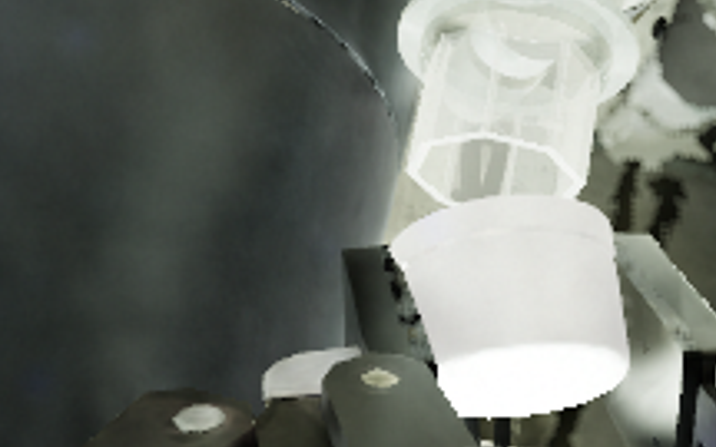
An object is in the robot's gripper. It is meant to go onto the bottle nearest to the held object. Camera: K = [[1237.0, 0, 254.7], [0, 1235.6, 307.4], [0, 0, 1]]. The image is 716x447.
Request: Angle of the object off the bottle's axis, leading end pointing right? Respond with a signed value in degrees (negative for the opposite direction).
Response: -15

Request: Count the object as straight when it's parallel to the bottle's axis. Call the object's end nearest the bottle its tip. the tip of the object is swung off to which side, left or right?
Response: left

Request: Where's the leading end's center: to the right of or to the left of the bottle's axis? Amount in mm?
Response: 2.0 mm right

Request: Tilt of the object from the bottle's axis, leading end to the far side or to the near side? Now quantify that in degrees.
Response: 1 deg to the far side

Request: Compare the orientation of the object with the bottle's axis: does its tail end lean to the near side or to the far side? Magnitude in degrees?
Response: 1 deg to the near side

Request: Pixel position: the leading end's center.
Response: (497,245)

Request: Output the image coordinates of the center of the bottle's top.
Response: (493,177)

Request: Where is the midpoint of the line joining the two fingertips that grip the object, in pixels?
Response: (490,308)

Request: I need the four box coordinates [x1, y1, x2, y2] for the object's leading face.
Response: [387, 193, 609, 289]

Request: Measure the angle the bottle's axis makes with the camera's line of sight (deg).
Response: 62

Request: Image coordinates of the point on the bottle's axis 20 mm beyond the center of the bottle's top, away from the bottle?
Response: (470,314)

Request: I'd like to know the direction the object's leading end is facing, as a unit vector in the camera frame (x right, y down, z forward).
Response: [-0.04, -0.92, 0.39]

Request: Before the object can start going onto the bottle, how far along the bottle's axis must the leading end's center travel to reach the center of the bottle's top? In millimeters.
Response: 8.7 mm

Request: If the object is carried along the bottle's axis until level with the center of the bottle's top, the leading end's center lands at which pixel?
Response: (507,187)

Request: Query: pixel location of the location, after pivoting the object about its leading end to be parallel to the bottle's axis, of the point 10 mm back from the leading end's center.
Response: (486,314)
